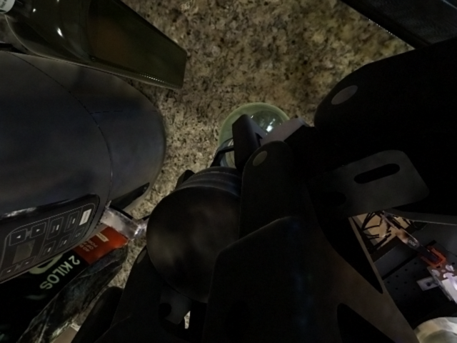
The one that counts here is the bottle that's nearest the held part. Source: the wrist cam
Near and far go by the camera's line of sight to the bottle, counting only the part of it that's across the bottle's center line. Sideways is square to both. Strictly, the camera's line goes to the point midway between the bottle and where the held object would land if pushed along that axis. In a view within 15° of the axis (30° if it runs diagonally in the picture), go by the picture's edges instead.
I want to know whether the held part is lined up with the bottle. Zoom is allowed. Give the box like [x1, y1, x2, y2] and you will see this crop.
[160, 90, 340, 270]
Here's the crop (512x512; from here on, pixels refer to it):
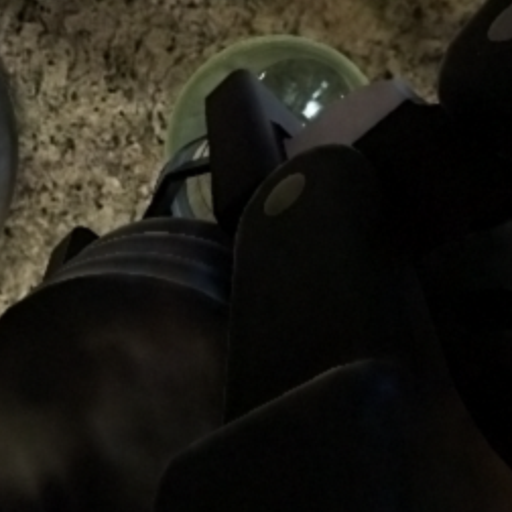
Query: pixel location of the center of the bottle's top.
(213, 237)
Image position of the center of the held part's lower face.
(183, 350)
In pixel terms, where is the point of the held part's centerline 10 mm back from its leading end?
(158, 402)
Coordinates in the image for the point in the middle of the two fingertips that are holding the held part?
(193, 207)
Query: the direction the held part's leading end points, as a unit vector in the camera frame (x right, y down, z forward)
[0.20, -0.27, 0.94]
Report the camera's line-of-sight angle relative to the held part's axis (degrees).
30
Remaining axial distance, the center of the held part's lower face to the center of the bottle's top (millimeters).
33 mm
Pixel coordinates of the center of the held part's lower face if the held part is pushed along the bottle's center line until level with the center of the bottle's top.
(230, 259)
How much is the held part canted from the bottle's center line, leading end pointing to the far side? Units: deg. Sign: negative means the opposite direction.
-1
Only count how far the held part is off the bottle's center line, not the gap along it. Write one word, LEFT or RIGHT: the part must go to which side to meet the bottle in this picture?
LEFT
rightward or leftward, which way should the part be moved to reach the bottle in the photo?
leftward
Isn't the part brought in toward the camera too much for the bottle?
No
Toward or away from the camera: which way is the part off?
Away from the camera
